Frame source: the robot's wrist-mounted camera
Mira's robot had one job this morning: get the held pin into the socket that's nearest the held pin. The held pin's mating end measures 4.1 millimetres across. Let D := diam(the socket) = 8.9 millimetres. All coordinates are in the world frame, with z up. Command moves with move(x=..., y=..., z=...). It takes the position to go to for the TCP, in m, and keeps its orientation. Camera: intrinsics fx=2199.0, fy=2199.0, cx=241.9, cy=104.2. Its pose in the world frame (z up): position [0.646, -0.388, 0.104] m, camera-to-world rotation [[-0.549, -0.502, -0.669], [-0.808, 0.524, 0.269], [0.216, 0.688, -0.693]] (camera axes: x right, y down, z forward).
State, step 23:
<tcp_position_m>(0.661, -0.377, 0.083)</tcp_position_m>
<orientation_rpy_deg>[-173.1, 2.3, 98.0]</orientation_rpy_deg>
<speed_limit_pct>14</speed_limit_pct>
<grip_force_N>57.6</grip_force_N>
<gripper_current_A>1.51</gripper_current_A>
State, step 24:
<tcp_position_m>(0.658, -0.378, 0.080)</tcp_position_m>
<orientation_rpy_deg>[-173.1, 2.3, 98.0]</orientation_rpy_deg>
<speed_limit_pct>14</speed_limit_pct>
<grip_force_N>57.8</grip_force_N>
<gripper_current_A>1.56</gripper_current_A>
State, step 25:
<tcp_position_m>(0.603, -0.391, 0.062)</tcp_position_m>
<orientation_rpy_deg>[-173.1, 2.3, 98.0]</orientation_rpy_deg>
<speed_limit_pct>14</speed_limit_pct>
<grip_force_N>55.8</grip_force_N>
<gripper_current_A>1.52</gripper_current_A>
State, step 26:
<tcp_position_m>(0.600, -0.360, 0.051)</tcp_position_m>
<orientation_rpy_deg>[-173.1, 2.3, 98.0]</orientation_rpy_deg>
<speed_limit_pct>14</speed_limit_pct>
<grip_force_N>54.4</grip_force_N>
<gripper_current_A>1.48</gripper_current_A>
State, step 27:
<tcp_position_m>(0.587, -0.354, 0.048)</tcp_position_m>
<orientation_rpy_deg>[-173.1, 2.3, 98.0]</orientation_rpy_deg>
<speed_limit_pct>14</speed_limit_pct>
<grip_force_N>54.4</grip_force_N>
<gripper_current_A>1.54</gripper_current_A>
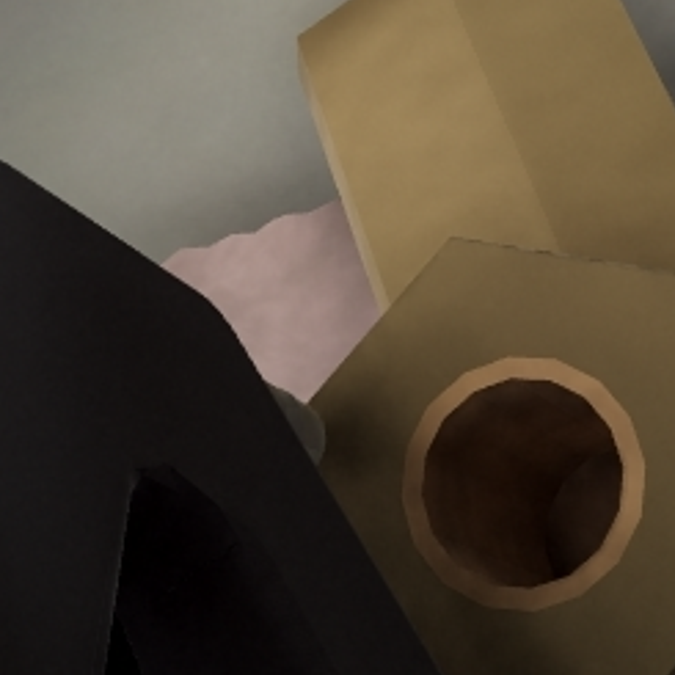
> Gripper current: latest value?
1.54 A

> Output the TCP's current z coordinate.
0.048 m

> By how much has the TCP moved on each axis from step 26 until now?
(-0.013, 0.006, -0.003)

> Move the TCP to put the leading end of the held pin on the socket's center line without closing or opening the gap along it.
move(x=0.585, y=-0.362, z=0.053)
